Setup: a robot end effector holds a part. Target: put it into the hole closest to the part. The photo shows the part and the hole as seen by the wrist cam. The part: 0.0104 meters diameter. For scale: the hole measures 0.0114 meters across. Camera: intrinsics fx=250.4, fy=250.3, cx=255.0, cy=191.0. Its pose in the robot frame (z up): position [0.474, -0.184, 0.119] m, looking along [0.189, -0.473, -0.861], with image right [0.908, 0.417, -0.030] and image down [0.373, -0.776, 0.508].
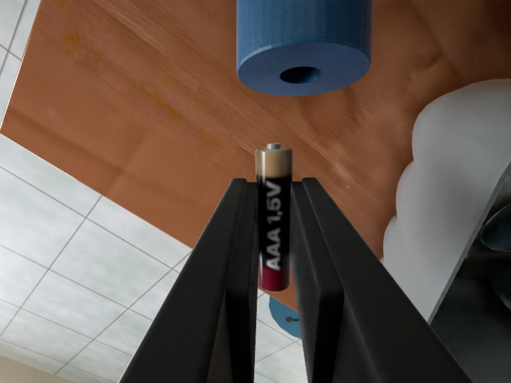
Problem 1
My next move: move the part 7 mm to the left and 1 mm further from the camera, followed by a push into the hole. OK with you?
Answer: No. That move goes the wrong way. Swing the part's back end 13.1° nearer to the camera, pivoting on its leading end. Shift the part 7 mm to the right and 1 mm further from the camera. Then slide it straight in.
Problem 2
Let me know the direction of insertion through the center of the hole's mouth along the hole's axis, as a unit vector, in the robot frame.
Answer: [-0.38, 0.81, -0.46]
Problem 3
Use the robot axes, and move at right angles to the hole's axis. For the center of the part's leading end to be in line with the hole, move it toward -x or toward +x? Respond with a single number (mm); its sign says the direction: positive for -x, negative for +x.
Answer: -6
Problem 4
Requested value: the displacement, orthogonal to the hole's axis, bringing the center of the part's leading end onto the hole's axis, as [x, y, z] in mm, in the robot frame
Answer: [6.4, 2.9, -0.2]
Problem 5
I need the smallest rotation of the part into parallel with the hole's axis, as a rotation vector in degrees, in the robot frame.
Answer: [-12, -6, -1]
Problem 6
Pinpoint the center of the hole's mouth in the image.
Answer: (300, 75)
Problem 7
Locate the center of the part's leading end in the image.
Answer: (274, 143)
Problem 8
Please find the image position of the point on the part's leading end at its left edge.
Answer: (256, 143)
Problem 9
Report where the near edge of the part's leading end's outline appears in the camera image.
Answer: (273, 145)
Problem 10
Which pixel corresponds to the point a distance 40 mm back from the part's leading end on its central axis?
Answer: (273, 270)
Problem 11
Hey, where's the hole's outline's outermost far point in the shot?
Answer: (299, 83)
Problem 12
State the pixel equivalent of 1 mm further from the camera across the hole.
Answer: 1.5
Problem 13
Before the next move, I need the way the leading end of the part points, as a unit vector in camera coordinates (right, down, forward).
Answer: [-0.02, -0.96, -0.28]
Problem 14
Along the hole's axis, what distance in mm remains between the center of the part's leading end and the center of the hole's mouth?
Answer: 18 mm
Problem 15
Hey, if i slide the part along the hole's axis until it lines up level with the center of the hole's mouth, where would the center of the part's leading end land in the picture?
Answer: (274, 75)
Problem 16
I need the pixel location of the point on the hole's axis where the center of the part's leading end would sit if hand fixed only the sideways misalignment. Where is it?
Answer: (299, 143)
